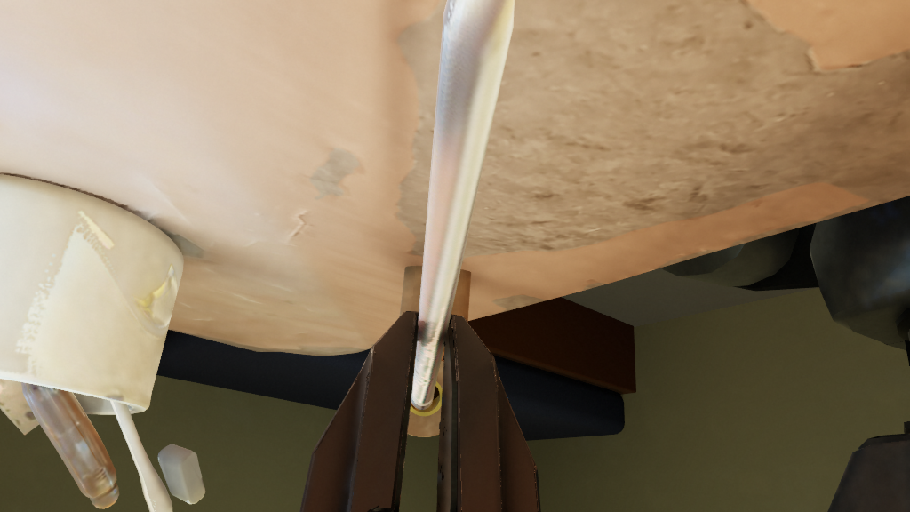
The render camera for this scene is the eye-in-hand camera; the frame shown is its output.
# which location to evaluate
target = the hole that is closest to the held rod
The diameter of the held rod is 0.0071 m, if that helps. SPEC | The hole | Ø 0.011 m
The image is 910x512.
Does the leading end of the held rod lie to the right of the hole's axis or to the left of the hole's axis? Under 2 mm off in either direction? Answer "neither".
neither
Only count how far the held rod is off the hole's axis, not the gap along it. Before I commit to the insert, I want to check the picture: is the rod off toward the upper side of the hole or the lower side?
It's off toward the upper side in the picture.
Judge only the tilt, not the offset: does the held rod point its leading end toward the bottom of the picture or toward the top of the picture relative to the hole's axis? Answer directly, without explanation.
down
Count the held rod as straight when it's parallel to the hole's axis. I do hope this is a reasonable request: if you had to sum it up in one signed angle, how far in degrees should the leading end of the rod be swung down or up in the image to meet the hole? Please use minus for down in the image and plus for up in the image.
+22.2°
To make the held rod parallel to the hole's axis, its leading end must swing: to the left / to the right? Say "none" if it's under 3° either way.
right
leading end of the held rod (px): (422, 398)
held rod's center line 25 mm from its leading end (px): (424, 379)
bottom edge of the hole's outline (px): (424, 412)
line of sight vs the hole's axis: 9.8°
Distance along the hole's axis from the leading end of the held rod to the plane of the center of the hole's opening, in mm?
Unclear from nearly end-on: probably 0 to 23 mm. A look from the side would settle it.
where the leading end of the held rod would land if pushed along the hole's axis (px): (424, 392)
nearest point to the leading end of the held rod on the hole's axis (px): (422, 403)
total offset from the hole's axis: 1.5 mm
